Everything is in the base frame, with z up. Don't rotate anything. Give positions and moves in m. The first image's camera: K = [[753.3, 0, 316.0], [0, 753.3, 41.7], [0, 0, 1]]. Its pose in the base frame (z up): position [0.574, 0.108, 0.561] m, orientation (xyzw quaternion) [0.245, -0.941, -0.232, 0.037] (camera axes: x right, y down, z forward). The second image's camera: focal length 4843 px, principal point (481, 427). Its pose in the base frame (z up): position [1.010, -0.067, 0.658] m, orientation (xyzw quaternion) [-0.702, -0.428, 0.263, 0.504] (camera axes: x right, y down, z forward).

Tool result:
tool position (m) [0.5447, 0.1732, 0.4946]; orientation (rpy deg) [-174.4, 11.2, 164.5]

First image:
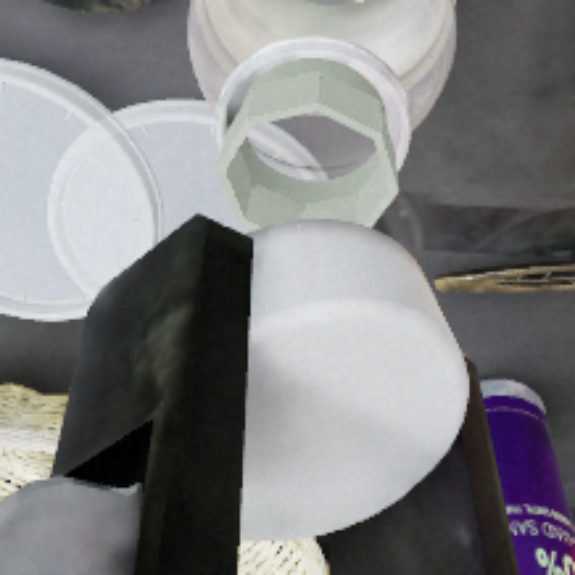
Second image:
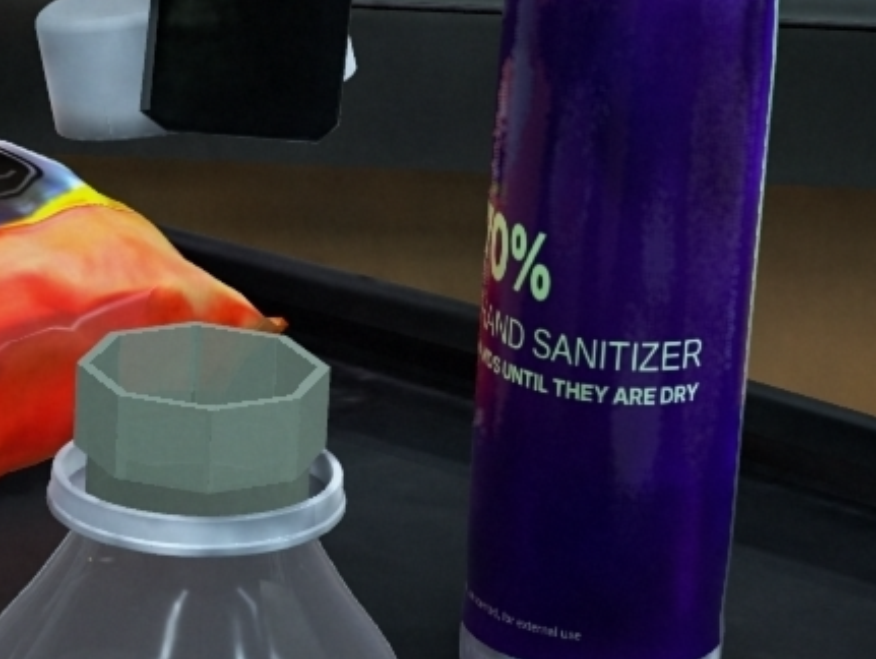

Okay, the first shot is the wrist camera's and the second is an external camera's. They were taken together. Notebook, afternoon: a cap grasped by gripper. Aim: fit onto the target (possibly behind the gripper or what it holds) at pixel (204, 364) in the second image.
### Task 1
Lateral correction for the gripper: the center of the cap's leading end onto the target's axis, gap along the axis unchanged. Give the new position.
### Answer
[0.5440, 0.1748, 0.4946]

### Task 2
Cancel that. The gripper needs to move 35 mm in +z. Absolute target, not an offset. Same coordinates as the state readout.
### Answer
[0.5447, 0.1732, 0.5296]
